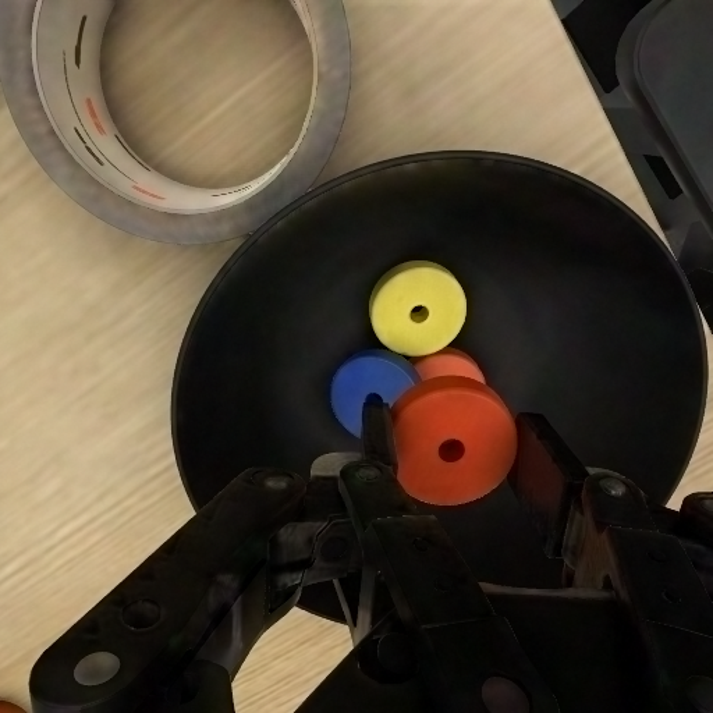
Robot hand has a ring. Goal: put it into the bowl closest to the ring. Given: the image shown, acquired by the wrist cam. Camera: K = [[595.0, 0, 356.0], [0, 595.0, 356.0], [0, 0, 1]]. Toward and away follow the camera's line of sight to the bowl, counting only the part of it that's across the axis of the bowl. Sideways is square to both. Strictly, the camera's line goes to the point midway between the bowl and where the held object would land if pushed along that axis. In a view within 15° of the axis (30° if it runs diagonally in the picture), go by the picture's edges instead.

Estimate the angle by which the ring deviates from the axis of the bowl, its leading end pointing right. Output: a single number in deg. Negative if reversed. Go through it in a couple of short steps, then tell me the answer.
Leading end at (445, 432)
10 mm back along its center line: (451, 449)
If it were straight, that would be at (452, 450)
The difference has a component of 0.9 px left
At about 3.68 px/mm, that's 0.9 / 3.68 = 0.2 mm
Its tail end leans asin(0.2 / 10) = 1° that way, so its leading end points right
Final answer: 1
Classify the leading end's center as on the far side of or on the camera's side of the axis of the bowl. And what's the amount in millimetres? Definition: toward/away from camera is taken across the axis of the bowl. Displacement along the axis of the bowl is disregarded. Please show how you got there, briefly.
Leading end at (445, 432), bowl at (446, 433)
Gap along the axis ≈ 14.7 mm
Pushed straight in, it lands at (435, 408)
Its miss has a component of 27.5 px towards the camera
Scale that way ≈ 2.75 px/mm
Offset = 27.5 / 2.75 = 10.0 mm
Final answer: Camera's side, 10.0 mm
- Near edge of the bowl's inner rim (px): (343, 182)
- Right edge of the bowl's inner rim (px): (702, 334)
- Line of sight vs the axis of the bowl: 32°
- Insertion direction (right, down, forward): [-0.07, -0.39, 0.92]
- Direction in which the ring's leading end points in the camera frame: [-0.03, -0.36, 0.93]
